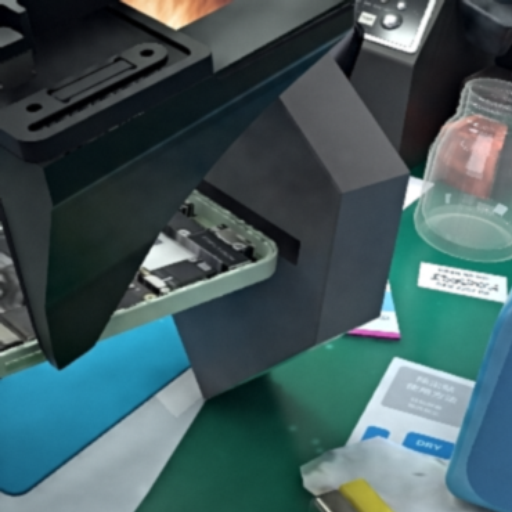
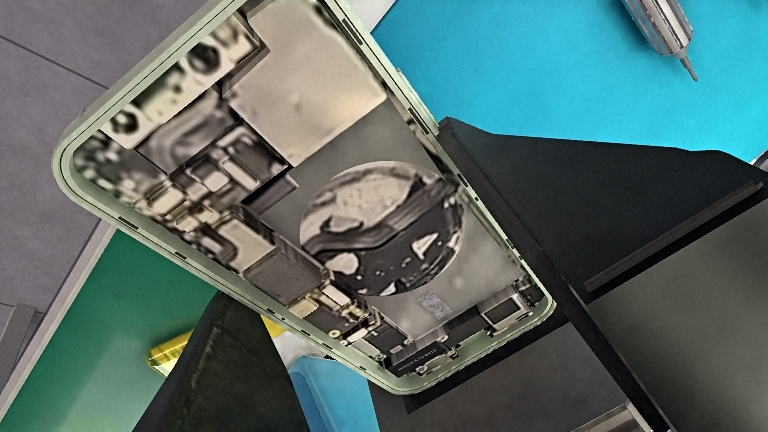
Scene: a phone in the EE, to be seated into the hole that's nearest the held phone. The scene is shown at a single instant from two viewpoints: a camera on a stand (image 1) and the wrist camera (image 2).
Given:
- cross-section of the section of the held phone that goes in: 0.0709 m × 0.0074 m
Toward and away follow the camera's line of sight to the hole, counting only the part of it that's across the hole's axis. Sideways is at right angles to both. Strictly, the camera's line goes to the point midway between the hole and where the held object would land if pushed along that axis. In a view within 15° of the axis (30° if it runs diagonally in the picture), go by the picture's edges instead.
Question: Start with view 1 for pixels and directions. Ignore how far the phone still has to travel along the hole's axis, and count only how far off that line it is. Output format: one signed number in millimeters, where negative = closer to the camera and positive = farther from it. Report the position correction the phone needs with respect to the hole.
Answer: -1.2
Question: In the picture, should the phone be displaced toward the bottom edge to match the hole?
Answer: No
